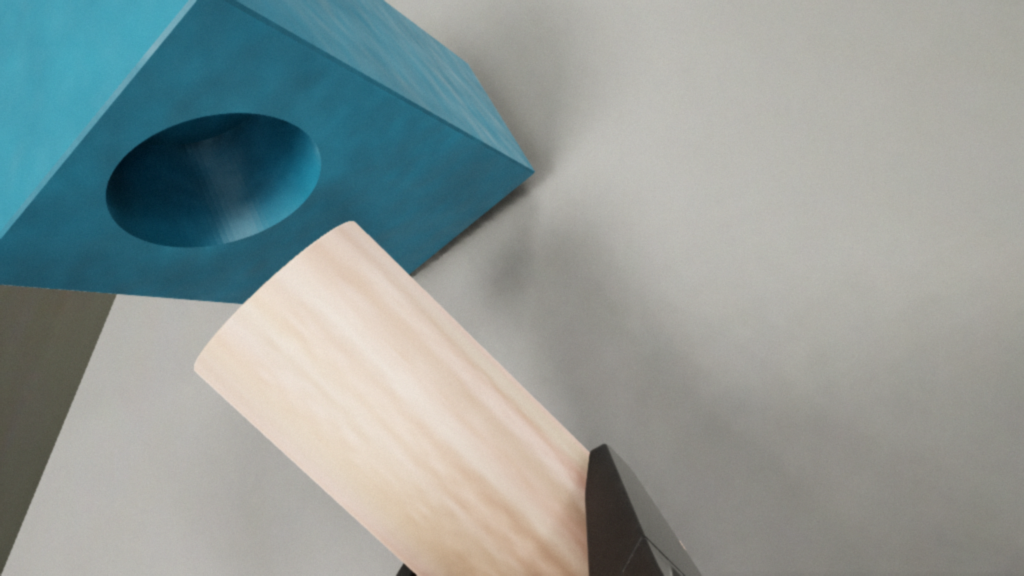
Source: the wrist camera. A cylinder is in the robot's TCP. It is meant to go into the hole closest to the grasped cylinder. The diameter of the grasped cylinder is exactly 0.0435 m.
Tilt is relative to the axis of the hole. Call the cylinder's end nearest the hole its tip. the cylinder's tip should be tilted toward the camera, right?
no
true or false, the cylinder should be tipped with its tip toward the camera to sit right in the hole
false
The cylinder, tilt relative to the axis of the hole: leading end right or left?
left
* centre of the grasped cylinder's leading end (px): (278, 293)
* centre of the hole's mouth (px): (222, 186)
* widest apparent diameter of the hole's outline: 218 px
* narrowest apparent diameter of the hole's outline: 128 px
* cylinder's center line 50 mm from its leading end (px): (449, 456)
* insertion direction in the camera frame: [-0.46, -0.82, 0.33]
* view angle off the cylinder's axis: 82°
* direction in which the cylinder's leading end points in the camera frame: [-0.70, -0.70, -0.10]
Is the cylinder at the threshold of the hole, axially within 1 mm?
no
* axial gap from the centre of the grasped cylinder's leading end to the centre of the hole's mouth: 3.00 cm
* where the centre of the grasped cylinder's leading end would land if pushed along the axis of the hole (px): (232, 182)
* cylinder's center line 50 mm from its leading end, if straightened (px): (372, 520)
